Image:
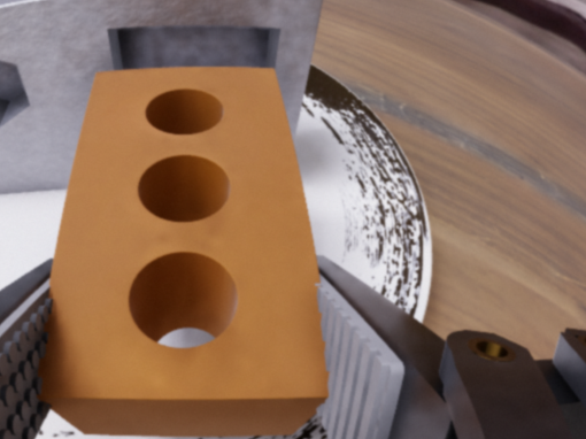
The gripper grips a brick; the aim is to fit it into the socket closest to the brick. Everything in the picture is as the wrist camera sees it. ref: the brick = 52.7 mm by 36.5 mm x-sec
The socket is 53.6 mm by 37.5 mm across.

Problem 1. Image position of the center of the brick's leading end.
[186, 113]
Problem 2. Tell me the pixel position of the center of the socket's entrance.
[194, 72]
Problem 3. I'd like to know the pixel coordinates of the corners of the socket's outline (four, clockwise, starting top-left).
[107, 29], [280, 27], [268, 115], [121, 116]
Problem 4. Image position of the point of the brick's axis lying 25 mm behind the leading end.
[187, 166]
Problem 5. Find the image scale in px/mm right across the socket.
3.0
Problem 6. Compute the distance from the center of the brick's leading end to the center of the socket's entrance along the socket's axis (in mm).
15
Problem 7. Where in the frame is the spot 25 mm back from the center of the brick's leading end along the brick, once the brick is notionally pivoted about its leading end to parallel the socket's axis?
[187, 167]
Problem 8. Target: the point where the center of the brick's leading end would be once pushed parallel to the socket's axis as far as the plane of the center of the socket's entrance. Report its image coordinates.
[186, 86]
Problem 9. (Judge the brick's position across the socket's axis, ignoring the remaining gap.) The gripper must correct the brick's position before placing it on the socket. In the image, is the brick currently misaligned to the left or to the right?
To the left
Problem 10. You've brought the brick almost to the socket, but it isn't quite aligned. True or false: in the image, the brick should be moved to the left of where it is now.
False
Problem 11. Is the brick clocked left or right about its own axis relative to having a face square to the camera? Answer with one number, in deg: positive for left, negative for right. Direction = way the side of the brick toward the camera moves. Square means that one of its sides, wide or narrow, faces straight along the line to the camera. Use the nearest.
+2
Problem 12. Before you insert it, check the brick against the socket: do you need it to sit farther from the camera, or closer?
Closer
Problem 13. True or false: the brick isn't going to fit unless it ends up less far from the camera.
True
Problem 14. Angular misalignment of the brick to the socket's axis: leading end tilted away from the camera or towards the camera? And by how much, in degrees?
1 deg away
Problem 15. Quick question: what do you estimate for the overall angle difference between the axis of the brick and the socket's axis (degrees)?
1
